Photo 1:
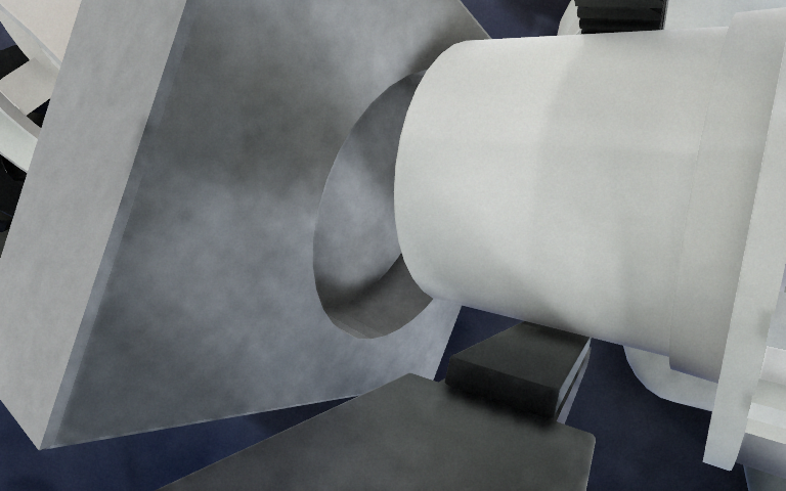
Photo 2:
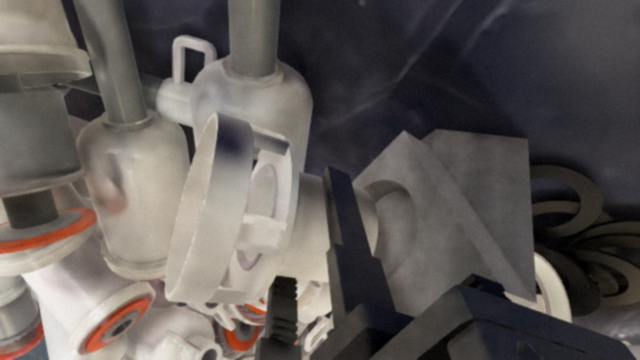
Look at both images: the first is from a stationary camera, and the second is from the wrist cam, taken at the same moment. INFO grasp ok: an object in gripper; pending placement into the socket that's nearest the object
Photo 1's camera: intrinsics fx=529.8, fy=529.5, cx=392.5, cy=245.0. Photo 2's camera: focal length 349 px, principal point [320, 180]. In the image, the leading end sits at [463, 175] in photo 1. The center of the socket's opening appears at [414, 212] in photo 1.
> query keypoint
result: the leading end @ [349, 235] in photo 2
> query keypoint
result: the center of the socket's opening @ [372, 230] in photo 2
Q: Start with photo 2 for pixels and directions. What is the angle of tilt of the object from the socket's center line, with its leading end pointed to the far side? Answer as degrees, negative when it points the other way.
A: -7
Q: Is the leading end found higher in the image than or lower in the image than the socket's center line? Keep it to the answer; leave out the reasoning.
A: lower
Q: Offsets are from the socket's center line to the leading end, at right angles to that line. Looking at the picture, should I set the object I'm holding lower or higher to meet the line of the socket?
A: higher
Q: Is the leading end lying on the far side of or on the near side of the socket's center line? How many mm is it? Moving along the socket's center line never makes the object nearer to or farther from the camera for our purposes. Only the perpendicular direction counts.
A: 8.5 mm to the far side
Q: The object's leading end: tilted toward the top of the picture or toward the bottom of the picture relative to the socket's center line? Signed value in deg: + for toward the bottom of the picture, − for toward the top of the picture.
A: -7
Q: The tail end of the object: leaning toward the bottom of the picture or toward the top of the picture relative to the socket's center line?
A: down
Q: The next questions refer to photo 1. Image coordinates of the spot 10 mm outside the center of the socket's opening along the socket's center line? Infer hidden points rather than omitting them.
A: [453, 227]
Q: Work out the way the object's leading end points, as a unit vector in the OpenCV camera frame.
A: [-0.82, -0.16, 0.54]
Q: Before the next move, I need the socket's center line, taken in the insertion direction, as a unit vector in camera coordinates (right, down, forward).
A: [-0.77, -0.32, 0.55]
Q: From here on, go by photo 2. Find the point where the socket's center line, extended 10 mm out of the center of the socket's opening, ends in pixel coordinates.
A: [358, 225]
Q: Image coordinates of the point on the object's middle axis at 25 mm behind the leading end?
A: [308, 226]
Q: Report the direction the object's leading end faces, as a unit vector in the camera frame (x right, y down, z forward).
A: [0.87, 0.24, 0.43]
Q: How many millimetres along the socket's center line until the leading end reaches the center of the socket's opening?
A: 6.7 mm
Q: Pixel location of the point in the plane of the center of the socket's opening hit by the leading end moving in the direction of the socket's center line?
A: [358, 238]
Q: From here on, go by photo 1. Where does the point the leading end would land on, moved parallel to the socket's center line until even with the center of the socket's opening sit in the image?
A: [437, 167]
